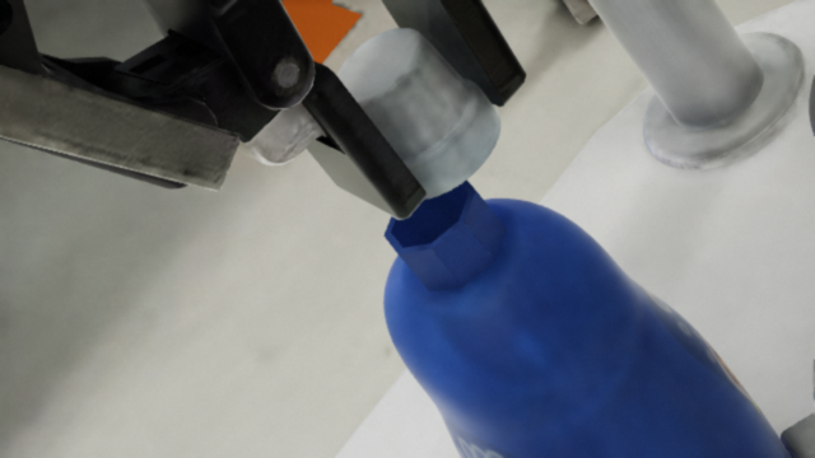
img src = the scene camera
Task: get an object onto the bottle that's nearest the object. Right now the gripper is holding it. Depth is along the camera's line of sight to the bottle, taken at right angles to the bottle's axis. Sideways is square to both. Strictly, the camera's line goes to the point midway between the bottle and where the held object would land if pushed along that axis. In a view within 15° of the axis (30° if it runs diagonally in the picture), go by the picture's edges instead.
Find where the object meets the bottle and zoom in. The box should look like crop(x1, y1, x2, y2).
crop(350, 0, 680, 330)
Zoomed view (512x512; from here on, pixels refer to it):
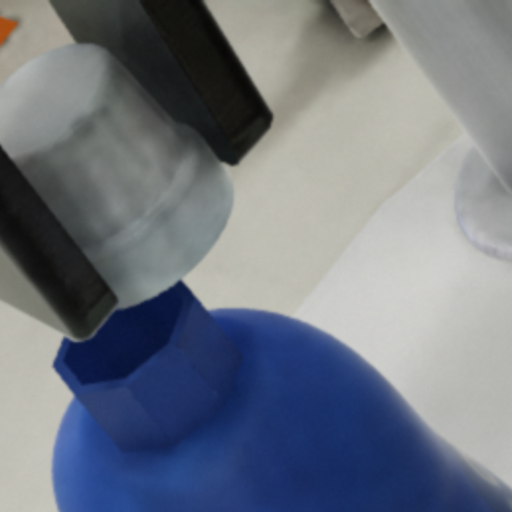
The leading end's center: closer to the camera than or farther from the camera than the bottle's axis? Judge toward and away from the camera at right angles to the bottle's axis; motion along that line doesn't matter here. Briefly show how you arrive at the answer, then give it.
Leading end at [146, 235], bottle at [123, 330]
Gap along the axis ≈ 5.0 mm
Pushed straight on, it lands at [167, 262]
Its miss has a component of 25.4 px farther from the camera
Scale that way ≈ 4.8 px/mm
Offset = 25.4 / 4.8 = 5.3 mm
Final answer: Farther
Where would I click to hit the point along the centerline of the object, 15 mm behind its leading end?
[79, 149]
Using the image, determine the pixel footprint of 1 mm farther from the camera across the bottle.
4.8
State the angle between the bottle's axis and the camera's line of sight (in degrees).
55
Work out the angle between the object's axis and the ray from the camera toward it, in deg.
56
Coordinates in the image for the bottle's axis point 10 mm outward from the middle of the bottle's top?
[79, 275]
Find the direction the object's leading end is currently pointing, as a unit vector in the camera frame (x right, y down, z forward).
[0.52, 0.64, 0.57]
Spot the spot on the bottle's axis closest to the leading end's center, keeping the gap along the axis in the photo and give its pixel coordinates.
[101, 303]
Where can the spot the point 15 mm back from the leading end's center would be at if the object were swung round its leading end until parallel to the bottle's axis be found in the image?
[79, 150]
